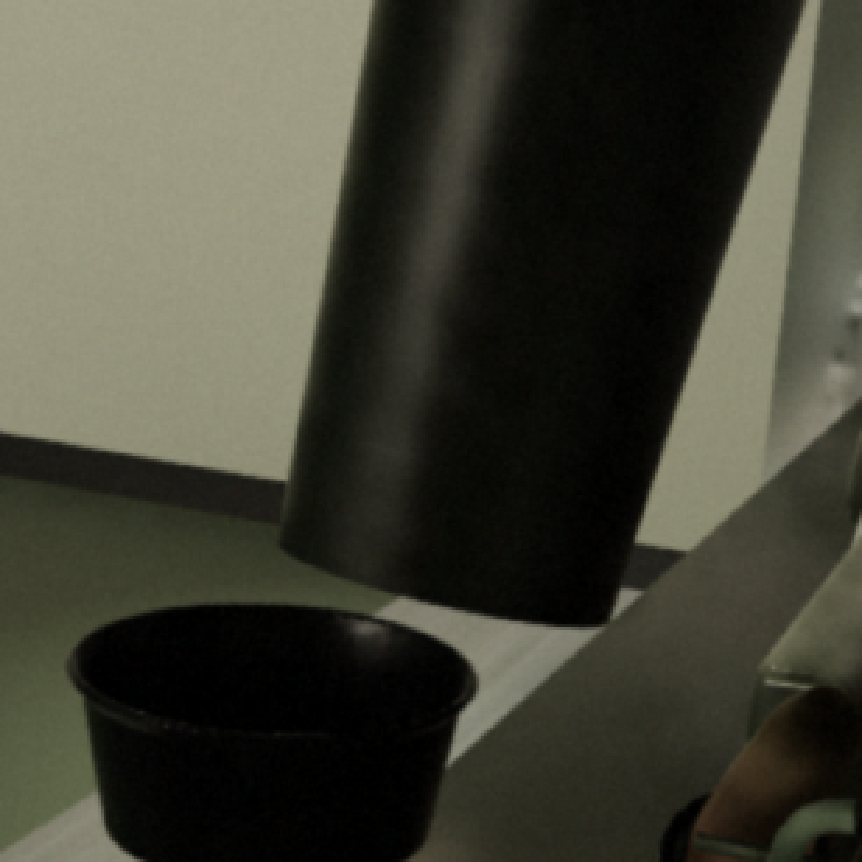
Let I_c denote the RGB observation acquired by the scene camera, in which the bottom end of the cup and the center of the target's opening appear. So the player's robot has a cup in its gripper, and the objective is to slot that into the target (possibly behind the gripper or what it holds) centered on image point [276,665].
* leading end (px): (444, 582)
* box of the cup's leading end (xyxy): [275, 537, 609, 629]
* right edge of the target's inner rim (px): (469, 675)
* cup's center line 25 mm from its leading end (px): (472, 464)
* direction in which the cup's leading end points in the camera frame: [-0.24, 0.95, 0.18]
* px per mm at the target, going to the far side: 1.6
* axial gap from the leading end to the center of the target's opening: 22 mm
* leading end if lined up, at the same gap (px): (280, 565)
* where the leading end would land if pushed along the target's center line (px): (438, 681)

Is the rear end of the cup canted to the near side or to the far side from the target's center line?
far side

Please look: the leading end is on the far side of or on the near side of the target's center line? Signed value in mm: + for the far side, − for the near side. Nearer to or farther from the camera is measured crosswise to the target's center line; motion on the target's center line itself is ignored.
-5

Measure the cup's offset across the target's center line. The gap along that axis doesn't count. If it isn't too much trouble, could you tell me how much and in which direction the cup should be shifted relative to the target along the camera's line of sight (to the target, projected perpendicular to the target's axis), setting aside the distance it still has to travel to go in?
5 mm away from the camera

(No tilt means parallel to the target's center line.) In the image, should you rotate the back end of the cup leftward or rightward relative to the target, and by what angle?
Leftward, 10°

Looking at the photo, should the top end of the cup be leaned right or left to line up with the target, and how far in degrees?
Left, 10°
